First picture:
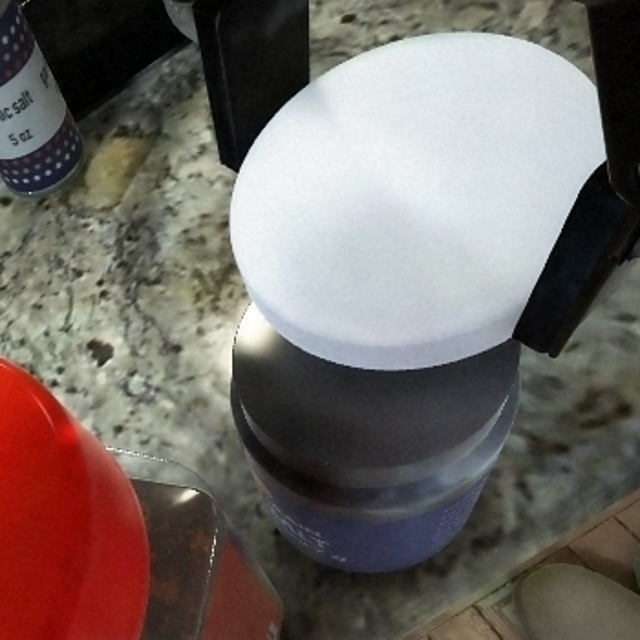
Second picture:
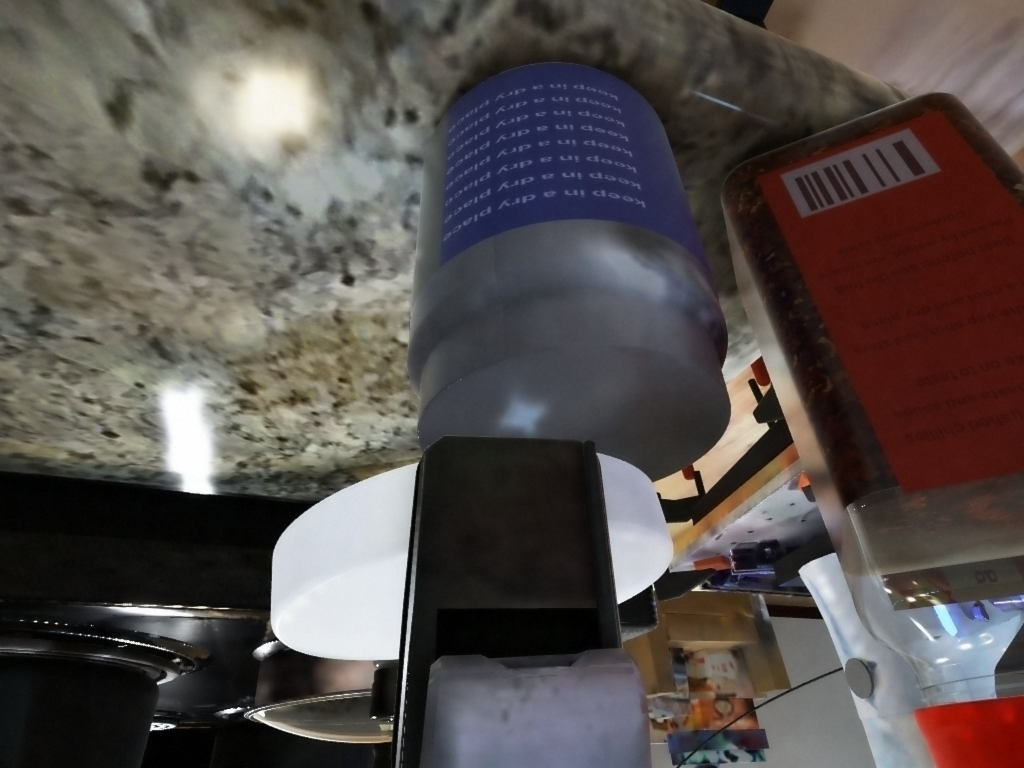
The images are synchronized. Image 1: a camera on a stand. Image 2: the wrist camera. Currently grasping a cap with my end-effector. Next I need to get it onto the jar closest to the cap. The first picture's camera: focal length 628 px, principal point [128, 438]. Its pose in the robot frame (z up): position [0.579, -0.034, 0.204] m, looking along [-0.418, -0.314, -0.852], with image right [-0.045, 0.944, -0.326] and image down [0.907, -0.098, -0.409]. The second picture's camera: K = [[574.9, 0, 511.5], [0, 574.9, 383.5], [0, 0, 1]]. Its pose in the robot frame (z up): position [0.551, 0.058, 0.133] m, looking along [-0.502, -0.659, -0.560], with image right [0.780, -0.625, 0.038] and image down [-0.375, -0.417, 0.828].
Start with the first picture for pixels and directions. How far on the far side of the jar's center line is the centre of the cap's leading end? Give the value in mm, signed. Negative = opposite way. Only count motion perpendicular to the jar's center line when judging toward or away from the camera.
+18.2
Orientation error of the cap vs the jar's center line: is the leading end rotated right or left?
right
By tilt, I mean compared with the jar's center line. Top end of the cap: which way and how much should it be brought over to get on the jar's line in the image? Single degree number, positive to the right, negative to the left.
3°
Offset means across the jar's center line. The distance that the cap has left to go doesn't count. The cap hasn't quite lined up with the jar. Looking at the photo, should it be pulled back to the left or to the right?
It should be pulled back to the left.
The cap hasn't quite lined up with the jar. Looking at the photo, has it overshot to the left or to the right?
It has overshot to the right.
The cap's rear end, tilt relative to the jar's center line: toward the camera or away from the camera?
toward
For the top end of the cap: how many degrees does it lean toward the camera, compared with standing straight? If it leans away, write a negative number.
+9°
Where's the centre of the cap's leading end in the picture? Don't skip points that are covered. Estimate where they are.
[402, 216]
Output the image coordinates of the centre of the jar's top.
[365, 343]
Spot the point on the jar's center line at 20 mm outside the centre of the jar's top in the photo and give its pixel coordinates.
[365, 285]
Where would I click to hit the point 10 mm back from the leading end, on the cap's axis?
[402, 184]
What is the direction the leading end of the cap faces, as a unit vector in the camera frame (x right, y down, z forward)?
[0.39, 0.27, 0.88]
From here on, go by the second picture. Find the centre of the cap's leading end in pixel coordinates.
[474, 541]
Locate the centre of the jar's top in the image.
[572, 440]
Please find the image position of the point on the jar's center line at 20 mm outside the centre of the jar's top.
[583, 543]
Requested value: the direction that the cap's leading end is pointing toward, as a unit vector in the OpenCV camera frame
[-0.19, -0.79, 0.58]
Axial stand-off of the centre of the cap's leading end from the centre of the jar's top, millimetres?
17.6 mm
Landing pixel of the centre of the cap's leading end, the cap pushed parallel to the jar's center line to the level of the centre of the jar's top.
[474, 452]
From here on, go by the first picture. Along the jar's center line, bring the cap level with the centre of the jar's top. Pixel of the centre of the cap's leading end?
[399, 272]
